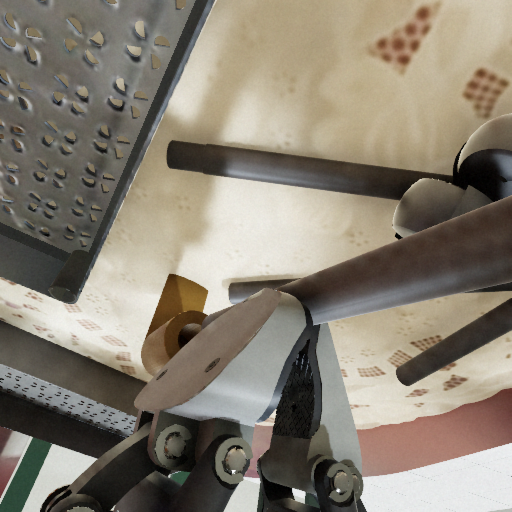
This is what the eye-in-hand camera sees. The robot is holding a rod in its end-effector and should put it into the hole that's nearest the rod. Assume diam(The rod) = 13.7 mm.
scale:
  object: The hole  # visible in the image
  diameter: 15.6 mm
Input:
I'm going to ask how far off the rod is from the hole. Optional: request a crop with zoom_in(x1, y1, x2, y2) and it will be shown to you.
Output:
zoom_in(170, 300, 270, 400)
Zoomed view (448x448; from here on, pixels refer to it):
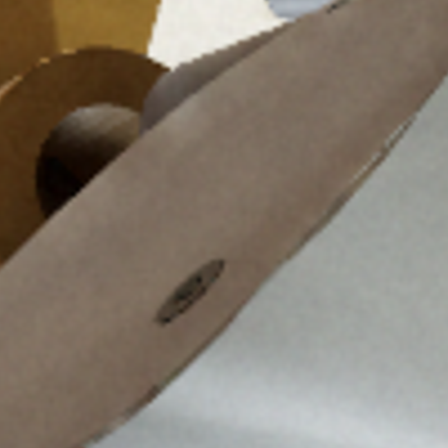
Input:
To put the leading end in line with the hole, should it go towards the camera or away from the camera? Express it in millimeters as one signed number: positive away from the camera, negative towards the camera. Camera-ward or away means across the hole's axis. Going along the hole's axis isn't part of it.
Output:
-2
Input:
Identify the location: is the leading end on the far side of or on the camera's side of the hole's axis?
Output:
far side
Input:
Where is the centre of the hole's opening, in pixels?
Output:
(107, 179)
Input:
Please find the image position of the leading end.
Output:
(206, 132)
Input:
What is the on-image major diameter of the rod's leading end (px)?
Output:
147
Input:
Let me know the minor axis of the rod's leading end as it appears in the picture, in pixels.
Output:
133
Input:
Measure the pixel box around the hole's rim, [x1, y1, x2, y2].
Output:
[34, 104, 178, 255]
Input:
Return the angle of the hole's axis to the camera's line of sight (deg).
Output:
20
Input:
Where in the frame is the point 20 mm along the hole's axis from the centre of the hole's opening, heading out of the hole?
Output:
(174, 146)
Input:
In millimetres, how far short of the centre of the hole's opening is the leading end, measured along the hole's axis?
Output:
25 mm
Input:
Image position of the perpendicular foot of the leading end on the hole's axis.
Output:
(191, 138)
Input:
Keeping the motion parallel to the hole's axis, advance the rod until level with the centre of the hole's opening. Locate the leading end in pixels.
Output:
(121, 173)
